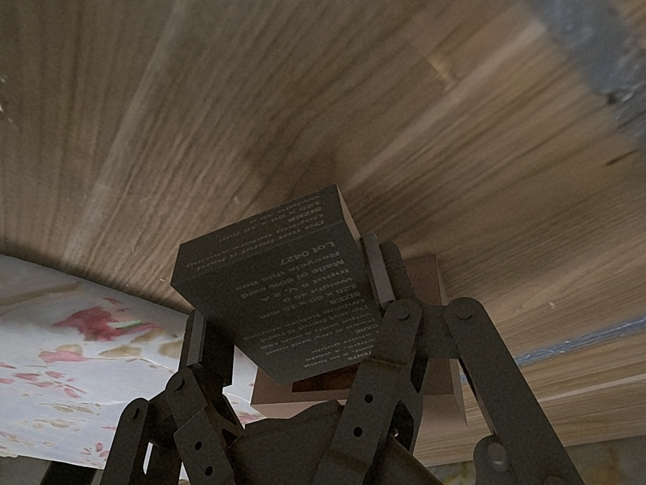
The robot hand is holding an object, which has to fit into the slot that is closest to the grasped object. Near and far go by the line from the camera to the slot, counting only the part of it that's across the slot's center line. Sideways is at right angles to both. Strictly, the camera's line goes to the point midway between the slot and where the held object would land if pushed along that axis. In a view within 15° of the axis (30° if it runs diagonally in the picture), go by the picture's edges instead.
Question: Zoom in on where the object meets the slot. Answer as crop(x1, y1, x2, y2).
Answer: crop(240, 170, 520, 450)
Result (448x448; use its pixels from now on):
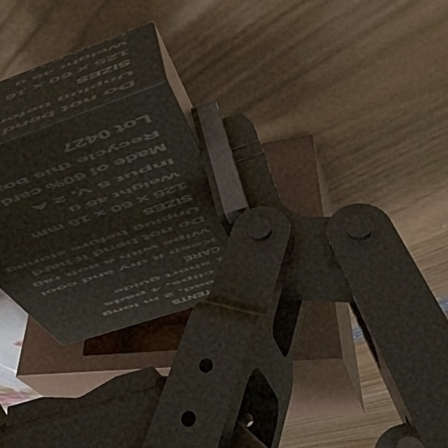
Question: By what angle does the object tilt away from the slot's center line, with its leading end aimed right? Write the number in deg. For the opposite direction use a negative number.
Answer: -1
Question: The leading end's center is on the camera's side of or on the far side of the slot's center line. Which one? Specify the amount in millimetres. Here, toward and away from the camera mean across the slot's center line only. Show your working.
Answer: Leading end at (156, 286), slot at (178, 315)
Gap along the axis ≈ 19.4 mm
Pushed straight in, it lands at (175, 311)
Its miss has a component of 5.1 px away from the camera
Scale that way ≈ 2.55 px/mm
Offset = 5.1 / 2.55 = 2.0 mm
=> far side, 2.0 mm
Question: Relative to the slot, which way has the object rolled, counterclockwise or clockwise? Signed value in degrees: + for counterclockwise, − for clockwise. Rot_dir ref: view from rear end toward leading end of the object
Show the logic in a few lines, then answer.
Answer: Across its leading end, its midline runs from (61, 315) to (256, 255)
Matched to the slot, that would run from (63, 295) to (260, 276)
So it's rolled about 12° counterclockwise
=> +12
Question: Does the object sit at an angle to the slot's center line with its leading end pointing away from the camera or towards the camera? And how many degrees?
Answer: towards, 1°
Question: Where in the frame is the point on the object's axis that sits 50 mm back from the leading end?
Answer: (94, 201)
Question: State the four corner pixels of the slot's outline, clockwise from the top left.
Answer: (91, 292), (277, 273), (282, 343), (82, 356)
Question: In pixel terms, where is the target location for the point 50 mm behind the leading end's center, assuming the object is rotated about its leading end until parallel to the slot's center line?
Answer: (93, 206)
